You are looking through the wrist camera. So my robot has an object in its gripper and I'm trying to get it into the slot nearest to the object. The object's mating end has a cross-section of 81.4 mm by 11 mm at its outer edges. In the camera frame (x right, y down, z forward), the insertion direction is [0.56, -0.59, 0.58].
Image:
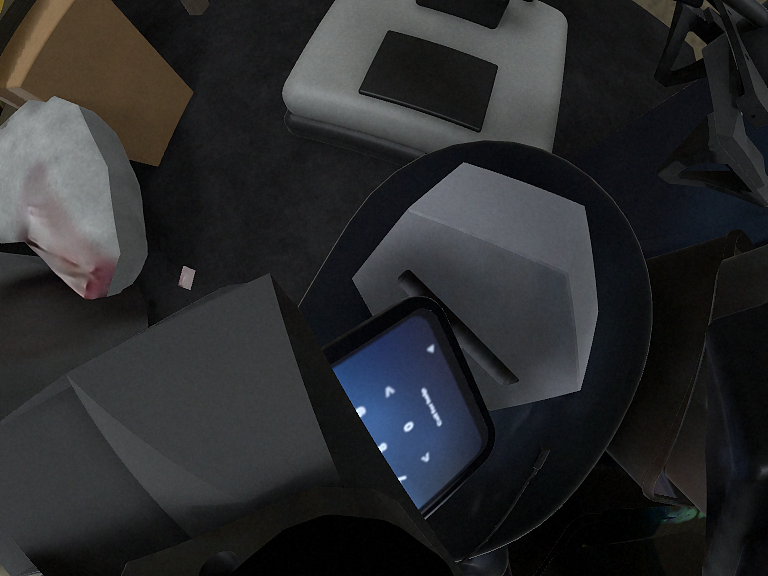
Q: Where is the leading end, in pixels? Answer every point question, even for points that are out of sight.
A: (465, 371)
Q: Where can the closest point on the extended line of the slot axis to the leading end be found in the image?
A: (432, 375)
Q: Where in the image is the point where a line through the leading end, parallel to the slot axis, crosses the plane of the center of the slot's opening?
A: (491, 325)
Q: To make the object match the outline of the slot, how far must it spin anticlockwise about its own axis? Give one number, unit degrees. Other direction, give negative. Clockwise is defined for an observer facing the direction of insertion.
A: +15
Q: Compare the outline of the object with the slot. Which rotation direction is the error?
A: Clockwise
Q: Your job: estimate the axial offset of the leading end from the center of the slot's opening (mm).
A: 29.8
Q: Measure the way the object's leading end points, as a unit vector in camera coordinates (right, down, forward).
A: [0.76, -0.43, 0.49]
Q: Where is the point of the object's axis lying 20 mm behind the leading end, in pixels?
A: (432, 400)
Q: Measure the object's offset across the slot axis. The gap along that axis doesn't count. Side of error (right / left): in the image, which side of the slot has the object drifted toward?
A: Right
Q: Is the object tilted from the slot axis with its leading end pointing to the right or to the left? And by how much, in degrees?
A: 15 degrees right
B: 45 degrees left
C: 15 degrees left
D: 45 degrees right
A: A
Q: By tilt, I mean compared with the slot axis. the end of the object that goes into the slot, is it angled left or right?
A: right
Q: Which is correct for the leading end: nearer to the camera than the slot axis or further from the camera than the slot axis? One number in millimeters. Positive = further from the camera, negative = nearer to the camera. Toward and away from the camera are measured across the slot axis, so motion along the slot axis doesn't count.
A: -17.8
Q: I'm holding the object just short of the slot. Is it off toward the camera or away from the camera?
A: It's off toward the camera.
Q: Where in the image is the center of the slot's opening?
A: (459, 332)
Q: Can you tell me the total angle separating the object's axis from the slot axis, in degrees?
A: 16
